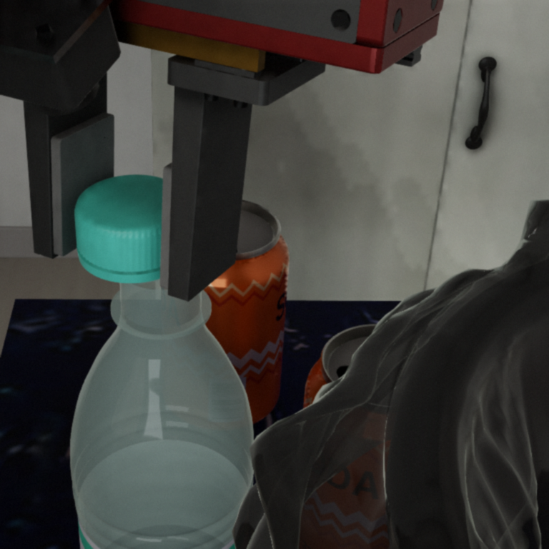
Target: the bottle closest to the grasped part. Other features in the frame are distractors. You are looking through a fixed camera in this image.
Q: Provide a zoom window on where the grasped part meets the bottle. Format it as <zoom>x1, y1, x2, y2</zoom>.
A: <zoom>0, 170, 340, 510</zoom>
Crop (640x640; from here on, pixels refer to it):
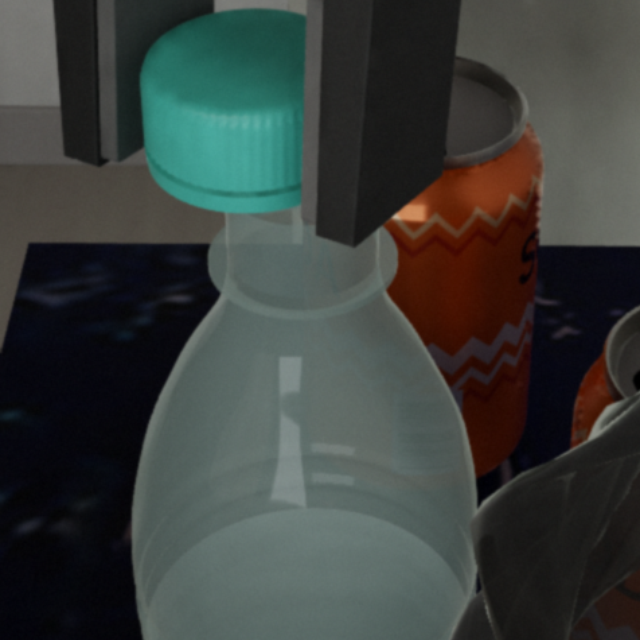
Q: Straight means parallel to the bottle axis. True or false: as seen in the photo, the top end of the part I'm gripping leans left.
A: True
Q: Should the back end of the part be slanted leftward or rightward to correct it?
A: It should be slanted rightward.
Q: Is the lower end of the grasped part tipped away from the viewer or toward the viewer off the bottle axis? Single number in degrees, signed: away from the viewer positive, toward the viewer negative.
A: 2
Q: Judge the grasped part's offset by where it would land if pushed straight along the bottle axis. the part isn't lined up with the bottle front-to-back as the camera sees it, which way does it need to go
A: back, away from the camera
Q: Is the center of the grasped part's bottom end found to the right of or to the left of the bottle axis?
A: Left
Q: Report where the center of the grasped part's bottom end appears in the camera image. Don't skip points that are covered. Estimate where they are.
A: (255, 149)
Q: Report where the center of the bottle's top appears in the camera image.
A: (303, 252)
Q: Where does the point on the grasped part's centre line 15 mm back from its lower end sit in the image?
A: (248, 68)
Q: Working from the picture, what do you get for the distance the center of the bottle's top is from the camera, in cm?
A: 33.0 cm
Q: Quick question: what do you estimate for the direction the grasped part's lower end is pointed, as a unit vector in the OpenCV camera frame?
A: [-0.01, 0.81, 0.59]
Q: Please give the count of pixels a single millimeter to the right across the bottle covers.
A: 5.9
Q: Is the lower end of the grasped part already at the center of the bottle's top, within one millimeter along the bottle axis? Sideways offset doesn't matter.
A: No
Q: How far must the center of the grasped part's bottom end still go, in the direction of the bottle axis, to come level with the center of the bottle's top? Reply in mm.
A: 28.2 mm
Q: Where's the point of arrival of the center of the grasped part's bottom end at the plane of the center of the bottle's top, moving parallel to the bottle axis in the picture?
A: (259, 294)
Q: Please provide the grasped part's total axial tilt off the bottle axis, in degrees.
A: 3°
